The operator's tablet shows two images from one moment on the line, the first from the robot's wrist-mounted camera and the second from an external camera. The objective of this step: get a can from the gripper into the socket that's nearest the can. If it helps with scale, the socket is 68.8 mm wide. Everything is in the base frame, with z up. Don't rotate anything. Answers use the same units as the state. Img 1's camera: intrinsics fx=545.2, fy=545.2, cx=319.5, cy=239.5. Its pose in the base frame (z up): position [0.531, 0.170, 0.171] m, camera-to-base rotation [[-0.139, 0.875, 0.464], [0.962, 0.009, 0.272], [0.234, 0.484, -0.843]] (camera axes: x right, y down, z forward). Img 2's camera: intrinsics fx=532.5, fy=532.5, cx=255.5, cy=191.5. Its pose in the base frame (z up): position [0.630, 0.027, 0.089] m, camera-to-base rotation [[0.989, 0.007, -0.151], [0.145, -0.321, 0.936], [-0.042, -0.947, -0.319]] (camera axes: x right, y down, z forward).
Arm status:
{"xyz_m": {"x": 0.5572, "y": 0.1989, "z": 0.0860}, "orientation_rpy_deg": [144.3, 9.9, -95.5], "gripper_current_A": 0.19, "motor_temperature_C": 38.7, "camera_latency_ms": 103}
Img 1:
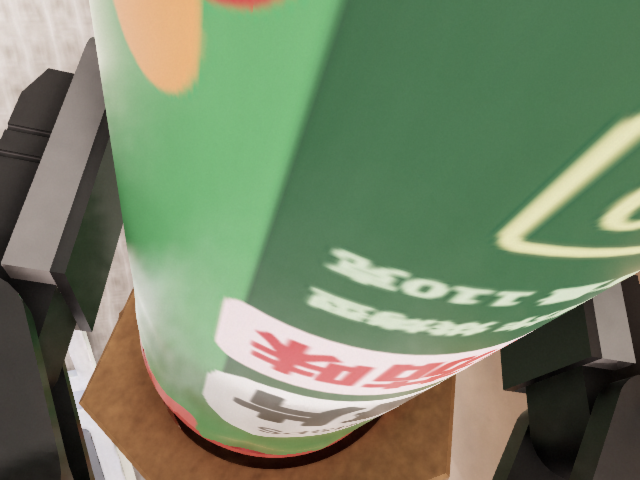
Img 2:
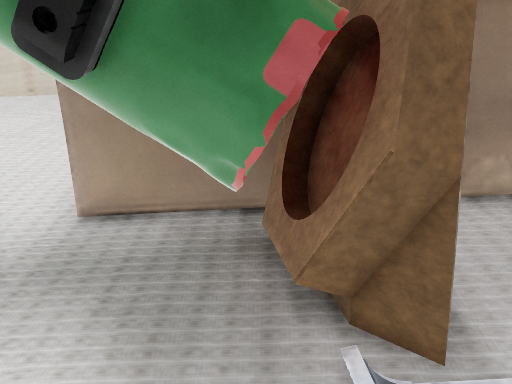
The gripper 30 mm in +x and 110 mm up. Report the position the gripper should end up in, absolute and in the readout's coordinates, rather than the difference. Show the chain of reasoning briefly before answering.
Now at {"x": 0.5572, "y": 0.1989, "z": 0.0860}
Move by {"x": 0.0300, "y": 0.0000, "z": 0.1100}
x: 0.5572 + 0.0300 = 0.5872
y: 0.1989 + 0.0000 = 0.1989
z: 0.0860 + 0.1100 = 0.1960
=> {"x": 0.5872, "y": 0.1989, "z": 0.1960}

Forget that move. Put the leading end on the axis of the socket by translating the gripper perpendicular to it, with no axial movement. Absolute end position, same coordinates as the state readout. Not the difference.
{"x": 0.5569, "y": 0.1990, "z": 0.0854}
